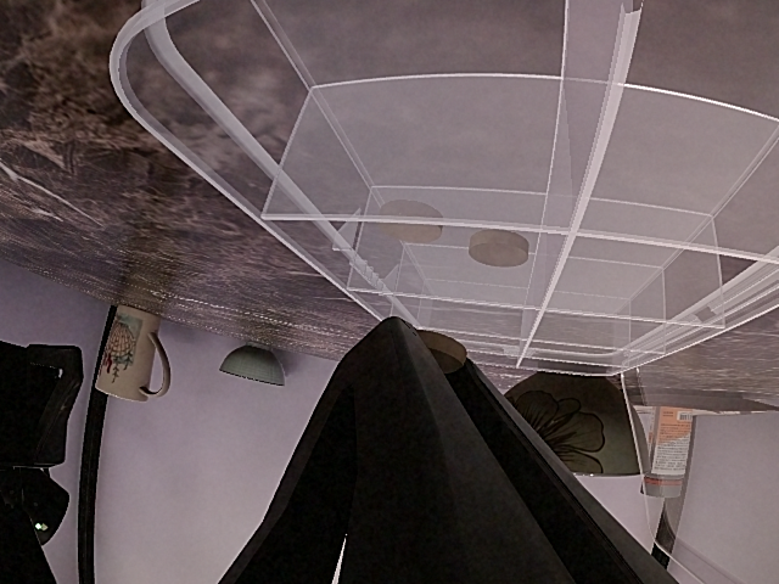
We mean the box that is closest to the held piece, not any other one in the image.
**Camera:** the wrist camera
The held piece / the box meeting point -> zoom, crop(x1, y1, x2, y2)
crop(250, 154, 680, 584)
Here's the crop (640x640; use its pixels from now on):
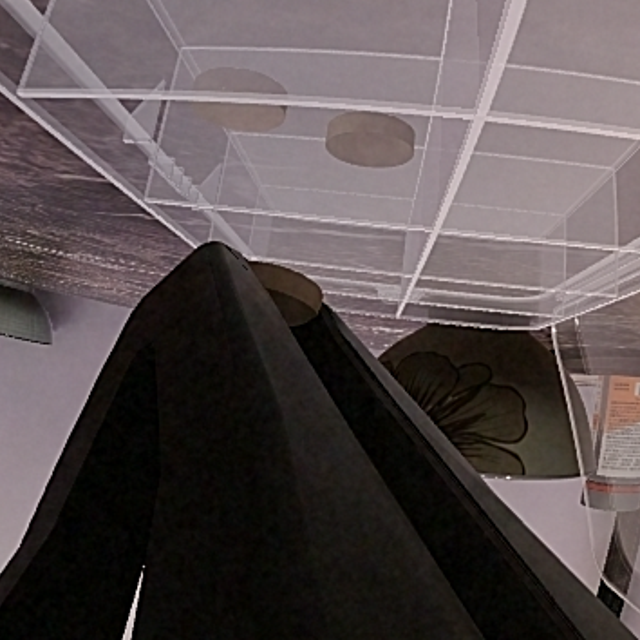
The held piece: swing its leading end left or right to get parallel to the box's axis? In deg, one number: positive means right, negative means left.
-5
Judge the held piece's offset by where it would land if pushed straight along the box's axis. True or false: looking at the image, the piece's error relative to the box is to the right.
False
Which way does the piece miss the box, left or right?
left
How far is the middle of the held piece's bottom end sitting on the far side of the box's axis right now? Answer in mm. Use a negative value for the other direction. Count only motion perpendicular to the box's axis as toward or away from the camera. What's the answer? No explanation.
-2.7
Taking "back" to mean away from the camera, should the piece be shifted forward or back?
back
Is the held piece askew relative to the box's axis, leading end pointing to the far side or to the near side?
Far side
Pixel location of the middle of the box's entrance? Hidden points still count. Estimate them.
[297, 244]
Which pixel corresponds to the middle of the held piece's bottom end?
[275, 273]
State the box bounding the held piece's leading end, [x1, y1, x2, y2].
[225, 248, 325, 294]
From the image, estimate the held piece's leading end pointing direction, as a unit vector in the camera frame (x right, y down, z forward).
[0.28, -0.85, 0.45]
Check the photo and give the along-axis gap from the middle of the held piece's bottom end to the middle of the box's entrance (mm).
4.4
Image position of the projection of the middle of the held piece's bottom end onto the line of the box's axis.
[291, 279]
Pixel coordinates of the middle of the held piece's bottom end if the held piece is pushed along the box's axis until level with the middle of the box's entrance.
[281, 236]
